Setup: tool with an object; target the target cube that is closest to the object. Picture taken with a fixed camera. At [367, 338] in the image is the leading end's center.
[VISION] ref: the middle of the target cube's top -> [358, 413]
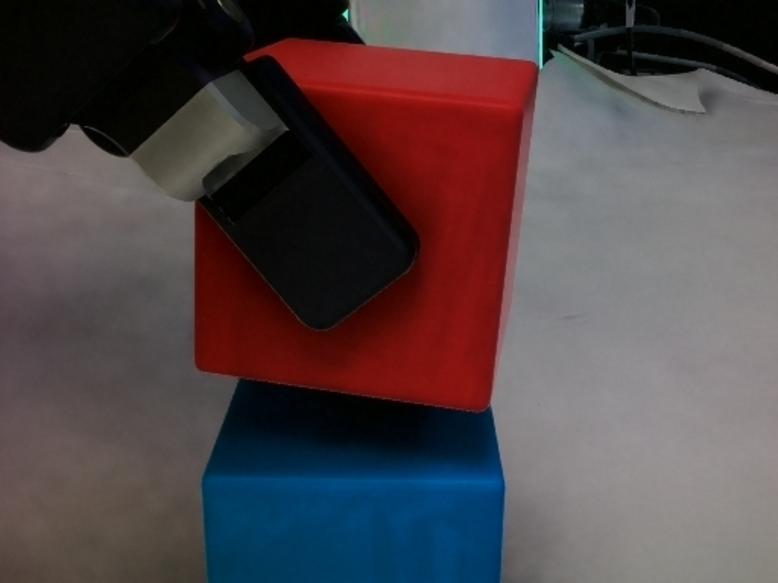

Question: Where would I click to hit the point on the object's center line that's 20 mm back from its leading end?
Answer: [374, 234]

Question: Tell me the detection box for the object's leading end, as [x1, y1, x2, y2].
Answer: [191, 278, 510, 417]

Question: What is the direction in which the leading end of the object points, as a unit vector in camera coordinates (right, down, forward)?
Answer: [-0.07, 0.94, 0.35]

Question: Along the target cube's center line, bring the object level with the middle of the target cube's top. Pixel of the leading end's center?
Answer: [367, 406]

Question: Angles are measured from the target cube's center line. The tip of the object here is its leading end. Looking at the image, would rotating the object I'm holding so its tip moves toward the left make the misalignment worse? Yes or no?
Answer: Yes

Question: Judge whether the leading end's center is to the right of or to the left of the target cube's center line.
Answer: Right

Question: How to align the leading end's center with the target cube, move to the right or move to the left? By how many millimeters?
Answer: 1.5 mm left

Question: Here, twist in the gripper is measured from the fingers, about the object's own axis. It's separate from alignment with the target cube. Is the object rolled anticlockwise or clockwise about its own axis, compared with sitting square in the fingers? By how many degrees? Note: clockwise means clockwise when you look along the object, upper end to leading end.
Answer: 0°

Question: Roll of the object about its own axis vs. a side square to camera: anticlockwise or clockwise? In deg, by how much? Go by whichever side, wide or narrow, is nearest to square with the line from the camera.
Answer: 10° clockwise

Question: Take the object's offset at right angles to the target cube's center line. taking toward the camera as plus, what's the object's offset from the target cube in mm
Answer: -2.7 mm

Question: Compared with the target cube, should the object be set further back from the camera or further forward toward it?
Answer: Further forward

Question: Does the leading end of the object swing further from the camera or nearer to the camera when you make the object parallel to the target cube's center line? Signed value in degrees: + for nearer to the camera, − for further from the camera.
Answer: 2

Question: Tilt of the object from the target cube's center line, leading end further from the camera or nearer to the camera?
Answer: Further

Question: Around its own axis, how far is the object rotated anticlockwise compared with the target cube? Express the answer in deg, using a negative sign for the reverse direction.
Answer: -9

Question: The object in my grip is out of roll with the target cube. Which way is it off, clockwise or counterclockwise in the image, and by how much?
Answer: Clockwise, by 9°.
